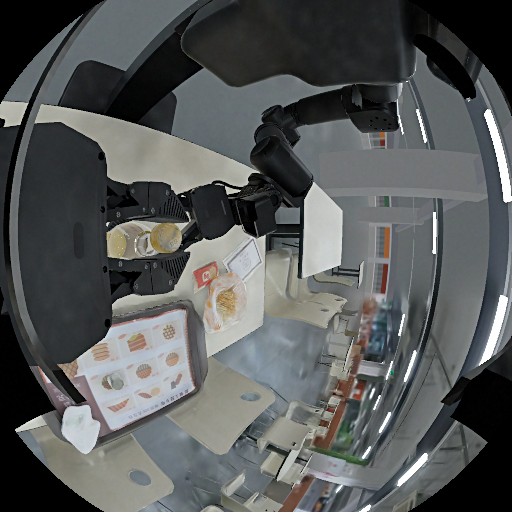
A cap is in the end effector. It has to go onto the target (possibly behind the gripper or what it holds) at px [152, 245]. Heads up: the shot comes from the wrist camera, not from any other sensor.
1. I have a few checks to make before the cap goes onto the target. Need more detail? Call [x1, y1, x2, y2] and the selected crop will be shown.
[90, 180, 190, 280]
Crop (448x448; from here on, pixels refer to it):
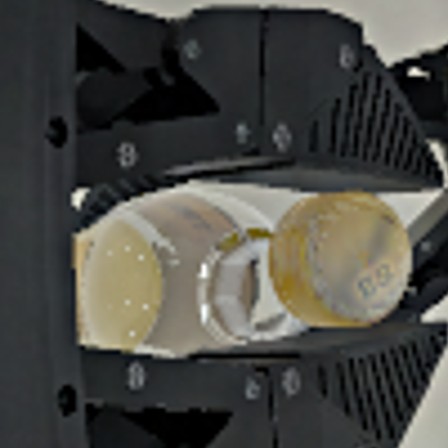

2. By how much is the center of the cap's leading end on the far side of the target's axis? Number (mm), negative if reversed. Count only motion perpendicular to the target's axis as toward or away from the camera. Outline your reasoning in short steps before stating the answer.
Leading end at (322, 260), target at (279, 292)
Gap along the axis ≈ 12.2 mm
Pushed straight on, it lands at (298, 261)
Its miss has a component of 19.2 px further from the camera
Scale that way ≈ 3.52 px/mm
Offset = 19.2 / 3.52 = 5.5 mm
=> 5.5
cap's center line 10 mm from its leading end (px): (345, 259)
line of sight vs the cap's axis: 33 degrees
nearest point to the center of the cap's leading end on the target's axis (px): (302, 292)
